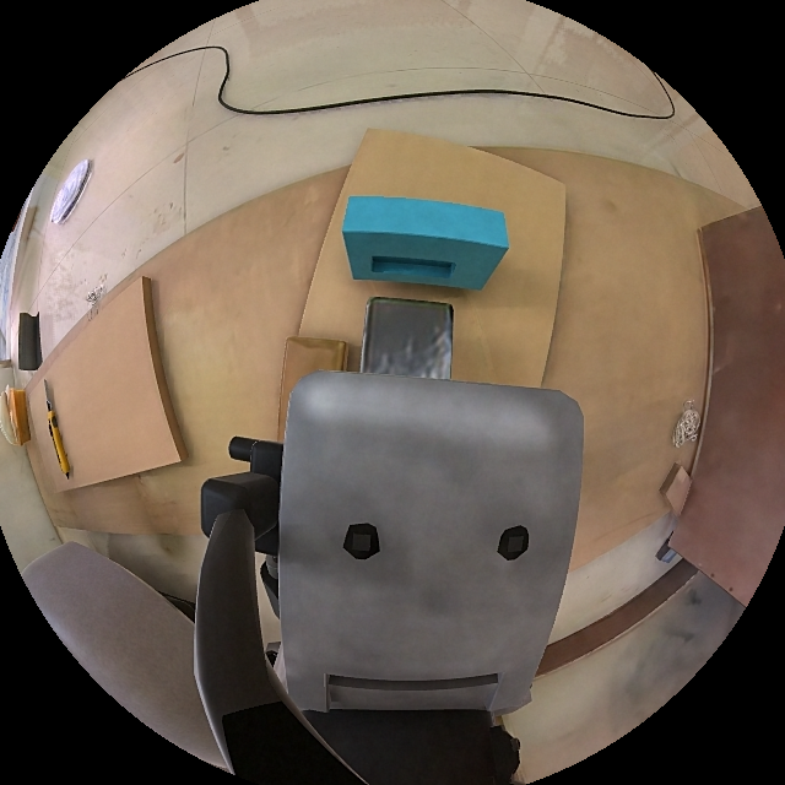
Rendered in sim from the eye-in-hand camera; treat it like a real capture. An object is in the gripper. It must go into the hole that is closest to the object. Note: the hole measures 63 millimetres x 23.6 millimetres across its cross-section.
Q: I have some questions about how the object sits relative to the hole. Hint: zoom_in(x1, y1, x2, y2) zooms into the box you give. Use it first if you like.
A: zoom_in(330, 220, 490, 380)
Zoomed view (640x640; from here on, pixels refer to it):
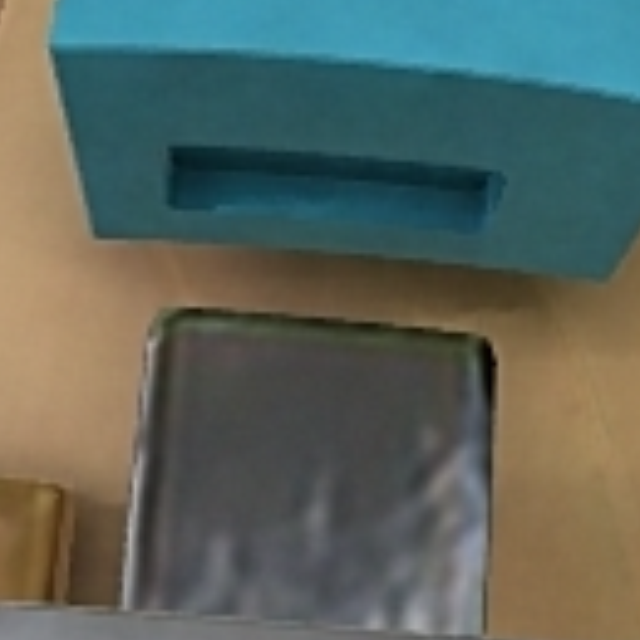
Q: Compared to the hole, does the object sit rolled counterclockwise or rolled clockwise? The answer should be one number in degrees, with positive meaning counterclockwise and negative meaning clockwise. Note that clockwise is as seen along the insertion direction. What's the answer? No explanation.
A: 0
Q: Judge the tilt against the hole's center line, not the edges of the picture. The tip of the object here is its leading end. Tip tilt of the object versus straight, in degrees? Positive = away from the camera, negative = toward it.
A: -3°
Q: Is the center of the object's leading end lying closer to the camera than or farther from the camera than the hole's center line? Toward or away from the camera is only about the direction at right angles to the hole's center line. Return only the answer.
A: closer
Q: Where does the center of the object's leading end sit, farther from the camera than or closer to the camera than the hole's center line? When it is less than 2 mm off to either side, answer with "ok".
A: closer
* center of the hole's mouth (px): [330, 188]
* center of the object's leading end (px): [322, 333]
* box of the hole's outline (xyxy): [158, 144, 509, 235]
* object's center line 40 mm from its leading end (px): [305, 556]
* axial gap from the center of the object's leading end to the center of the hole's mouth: 32.9 mm
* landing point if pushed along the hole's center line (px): [330, 177]
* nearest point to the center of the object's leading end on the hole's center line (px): [322, 342]
